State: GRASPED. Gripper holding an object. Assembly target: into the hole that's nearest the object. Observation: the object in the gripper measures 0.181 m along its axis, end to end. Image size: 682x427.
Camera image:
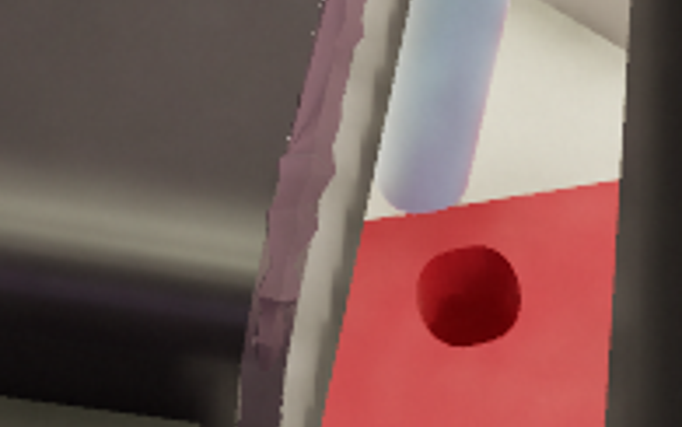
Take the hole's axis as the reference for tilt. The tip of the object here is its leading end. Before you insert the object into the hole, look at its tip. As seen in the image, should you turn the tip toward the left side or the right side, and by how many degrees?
The right side, 6.4 degrees
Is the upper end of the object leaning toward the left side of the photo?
No
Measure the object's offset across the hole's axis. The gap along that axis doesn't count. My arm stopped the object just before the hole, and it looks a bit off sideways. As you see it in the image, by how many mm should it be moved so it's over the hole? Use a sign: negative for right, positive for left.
-2.3 mm
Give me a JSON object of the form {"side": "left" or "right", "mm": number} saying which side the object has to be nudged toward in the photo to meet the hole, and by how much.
{"side": "right", "mm": 2.3}
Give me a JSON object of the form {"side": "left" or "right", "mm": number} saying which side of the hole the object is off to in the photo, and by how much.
{"side": "left", "mm": 2.3}
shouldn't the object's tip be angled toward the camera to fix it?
yes
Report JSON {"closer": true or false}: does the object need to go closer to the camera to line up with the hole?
{"closer": true}
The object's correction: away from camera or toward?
Toward the camera.
